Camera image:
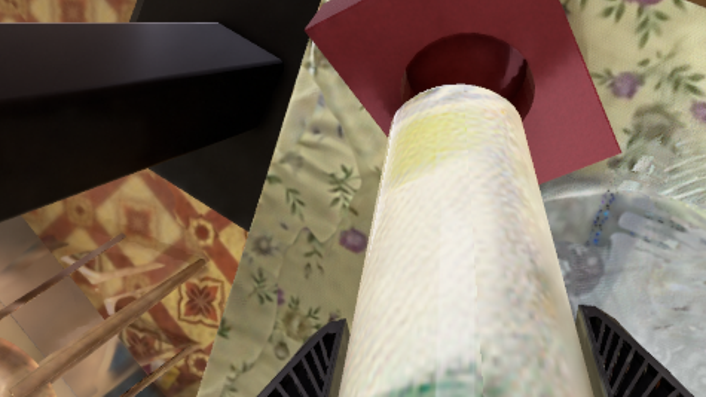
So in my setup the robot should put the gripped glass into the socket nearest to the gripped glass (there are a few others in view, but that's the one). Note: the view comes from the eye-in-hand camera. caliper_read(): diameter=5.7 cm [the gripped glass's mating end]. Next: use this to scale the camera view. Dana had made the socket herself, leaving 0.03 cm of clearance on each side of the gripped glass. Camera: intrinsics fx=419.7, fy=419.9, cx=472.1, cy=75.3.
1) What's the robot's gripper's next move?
Swing the gripped glass's tail end 10° closer to the camera, pivoting on its leading end. Move the gripped glass 5.4 mm right and 11.6 mm closer to the camera. Then slide it straight in.
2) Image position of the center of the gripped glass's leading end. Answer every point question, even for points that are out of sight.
[456, 129]
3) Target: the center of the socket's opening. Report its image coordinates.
[468, 94]
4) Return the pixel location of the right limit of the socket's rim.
[535, 91]
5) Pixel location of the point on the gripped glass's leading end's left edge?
[393, 132]
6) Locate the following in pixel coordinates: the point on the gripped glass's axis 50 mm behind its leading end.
[460, 240]
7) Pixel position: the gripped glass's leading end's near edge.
[454, 82]
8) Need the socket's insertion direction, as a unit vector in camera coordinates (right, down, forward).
[-0.04, -0.51, 0.86]
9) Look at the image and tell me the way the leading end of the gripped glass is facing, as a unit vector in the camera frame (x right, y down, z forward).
[-0.05, -0.65, 0.76]
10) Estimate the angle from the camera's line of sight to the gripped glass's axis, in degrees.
48°
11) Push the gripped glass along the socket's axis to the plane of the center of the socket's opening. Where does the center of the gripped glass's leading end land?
[456, 116]
